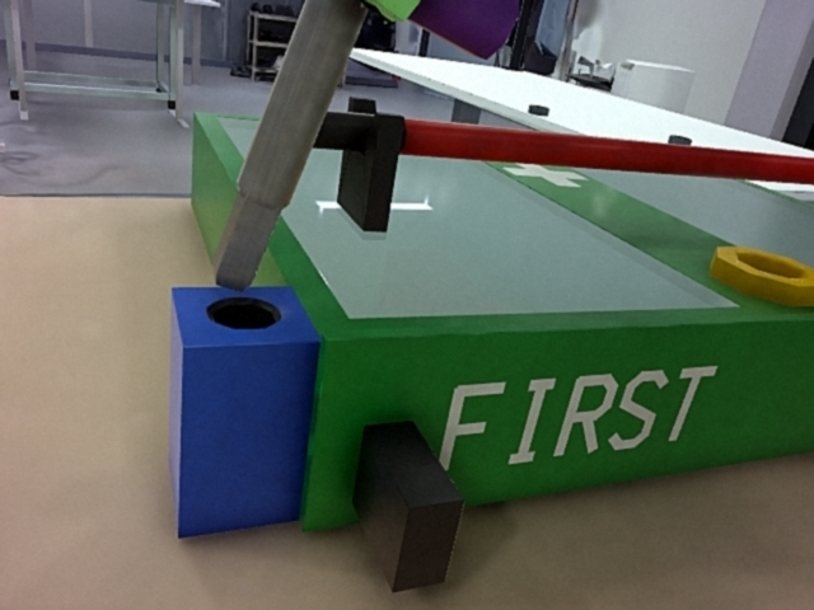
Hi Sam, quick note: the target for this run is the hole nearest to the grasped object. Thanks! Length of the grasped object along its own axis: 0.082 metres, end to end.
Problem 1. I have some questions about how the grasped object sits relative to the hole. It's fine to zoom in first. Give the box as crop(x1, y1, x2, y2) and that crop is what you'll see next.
crop(100, 140, 340, 380)
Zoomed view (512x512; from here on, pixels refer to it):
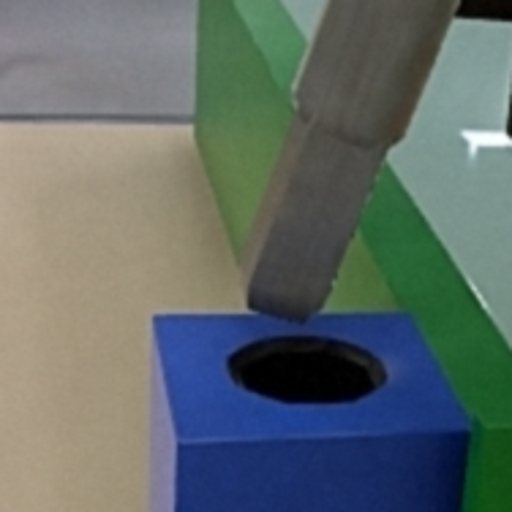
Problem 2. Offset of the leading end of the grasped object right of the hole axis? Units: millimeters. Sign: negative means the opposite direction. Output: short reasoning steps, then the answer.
Leading end at [271, 306], hole at [308, 368]
Gap along the axis ≈ 4.2 mm
Pushed straight in, it lands at [269, 343]
Its miss has a component of 39.7 px left
Scale that way ≈ 10.0 px/mm
Offset = 39.7 / 10.0 = 4.0 mm
Answer: -4.0
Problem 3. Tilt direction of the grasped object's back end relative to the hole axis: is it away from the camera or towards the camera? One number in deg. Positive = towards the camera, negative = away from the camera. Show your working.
If it were straight, the grasped object would be seen about 66° from end-on
It's seen about 70° from end-on
Its back end leans 70 - 66 = 4° away from the camera, so its leading end points towards the camera
Answer: -4
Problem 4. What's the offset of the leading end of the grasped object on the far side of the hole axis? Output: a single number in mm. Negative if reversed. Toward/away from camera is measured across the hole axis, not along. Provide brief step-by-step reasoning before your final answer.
Leading end at [271, 306], hole at [308, 368]
Gap along the axis ≈ 4.2 mm
Pushed straight in, it lands at [269, 343]
Its miss has a component of 23.4 px away from the camera
Scale that way ≈ 4.18 px/mm
Offset = 23.4 / 4.18 = 5.6 mm
Answer: +5.6
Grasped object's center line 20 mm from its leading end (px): [340, 131]
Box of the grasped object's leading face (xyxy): [234, 284, 309, 329]
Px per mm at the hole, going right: 10.1
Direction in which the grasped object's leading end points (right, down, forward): [-0.42, 0.87, 0.27]
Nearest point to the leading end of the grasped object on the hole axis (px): [310, 331]
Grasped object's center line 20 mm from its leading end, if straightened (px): [281, 120]
